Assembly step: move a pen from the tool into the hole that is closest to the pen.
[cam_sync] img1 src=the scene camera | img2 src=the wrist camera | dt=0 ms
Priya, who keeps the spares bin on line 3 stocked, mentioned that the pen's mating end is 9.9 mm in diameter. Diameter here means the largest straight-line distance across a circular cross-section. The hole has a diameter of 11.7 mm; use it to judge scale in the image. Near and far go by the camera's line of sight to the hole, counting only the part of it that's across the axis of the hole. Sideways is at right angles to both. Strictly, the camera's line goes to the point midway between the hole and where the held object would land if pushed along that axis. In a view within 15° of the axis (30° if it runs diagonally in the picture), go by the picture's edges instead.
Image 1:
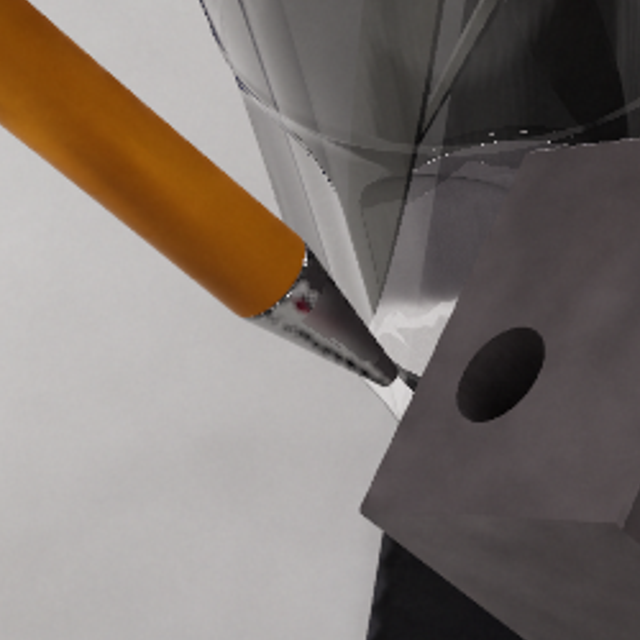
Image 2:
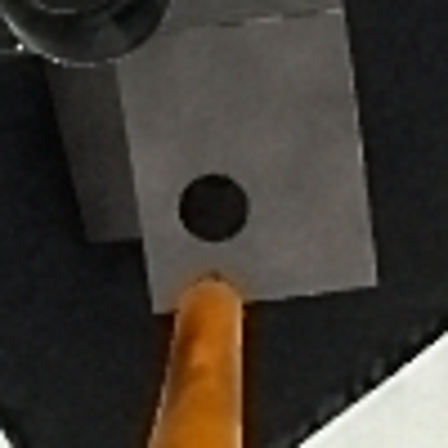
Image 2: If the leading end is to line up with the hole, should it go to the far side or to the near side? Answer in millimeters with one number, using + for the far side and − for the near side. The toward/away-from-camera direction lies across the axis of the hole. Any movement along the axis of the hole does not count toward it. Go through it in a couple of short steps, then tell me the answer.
Image 2: leading end at (213, 275), hole at (213, 208)
Image 1: leading end at (390, 378), hole at (500, 374)
Let g be the gap along the axis, d the offset away from image 2's camera, and s the offset to the right in image 2
s ≈ 0.6 mm
In image 2 it looks 10.7 mm out along the axis: 0.26 g + 0.96 d = 10.7
In image 1 it looks 8.1 mm out along the axis: 0.82 g - 0.15 d - 0.55 s = 8.1
Solving: g = 11.7 mm, d = 8.0 mm
So: -8.0
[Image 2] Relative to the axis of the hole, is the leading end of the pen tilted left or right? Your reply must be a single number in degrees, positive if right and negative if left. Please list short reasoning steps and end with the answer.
Leading end at (213, 275)
50 mm back along its center line: (204, 384)
If it were straight, that would be at (206, 387)
The difference has a component of 2.6 px left
At about 7.41 px/mm, that's 2.6 / 7.41 = 0.4 mm
Its rear end leans asin(0.4 / 50) = 0° that way
So: 0
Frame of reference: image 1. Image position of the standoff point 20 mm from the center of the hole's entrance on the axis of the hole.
(374, 267)
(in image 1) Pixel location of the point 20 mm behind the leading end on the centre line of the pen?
(255, 266)
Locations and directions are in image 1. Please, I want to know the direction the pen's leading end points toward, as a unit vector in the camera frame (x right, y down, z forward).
[0.67, 0.55, 0.49]
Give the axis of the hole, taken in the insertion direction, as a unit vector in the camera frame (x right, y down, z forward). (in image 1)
[0.67, 0.54, 0.50]
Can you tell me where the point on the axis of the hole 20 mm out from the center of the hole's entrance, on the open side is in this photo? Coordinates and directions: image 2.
(211, 242)
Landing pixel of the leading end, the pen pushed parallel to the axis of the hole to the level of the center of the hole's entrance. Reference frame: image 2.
(214, 254)
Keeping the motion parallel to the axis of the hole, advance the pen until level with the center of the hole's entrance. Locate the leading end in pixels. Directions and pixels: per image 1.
(464, 438)
